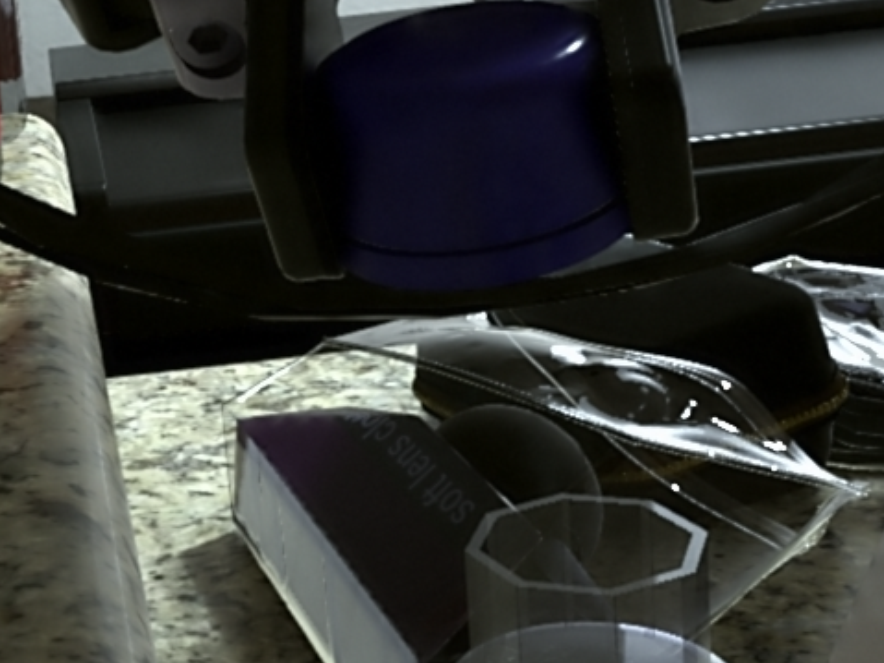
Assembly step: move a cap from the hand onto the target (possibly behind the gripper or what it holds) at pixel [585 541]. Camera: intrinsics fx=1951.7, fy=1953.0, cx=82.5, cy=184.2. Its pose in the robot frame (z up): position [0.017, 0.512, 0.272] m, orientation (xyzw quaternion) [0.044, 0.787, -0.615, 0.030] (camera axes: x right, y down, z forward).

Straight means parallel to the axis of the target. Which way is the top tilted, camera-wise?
Toward the camera.
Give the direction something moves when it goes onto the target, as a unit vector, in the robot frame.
[0.00, 0.00, -1.00]
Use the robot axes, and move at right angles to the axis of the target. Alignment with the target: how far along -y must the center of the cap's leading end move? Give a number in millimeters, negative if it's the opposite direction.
1.7
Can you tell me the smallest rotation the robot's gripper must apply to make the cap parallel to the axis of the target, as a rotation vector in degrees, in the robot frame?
[5, -8, 0]
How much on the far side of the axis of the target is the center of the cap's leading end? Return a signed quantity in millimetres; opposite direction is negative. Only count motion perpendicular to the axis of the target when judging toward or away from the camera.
-3.8
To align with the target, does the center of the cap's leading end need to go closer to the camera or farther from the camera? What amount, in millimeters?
3.8 mm farther
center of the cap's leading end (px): (485, 224)
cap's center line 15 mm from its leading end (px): (461, 86)
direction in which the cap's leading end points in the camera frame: [0.23, 0.92, 0.33]
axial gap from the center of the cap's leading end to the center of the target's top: 36.9 mm
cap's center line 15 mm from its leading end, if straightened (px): (478, 80)
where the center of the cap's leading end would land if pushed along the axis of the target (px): (503, 557)
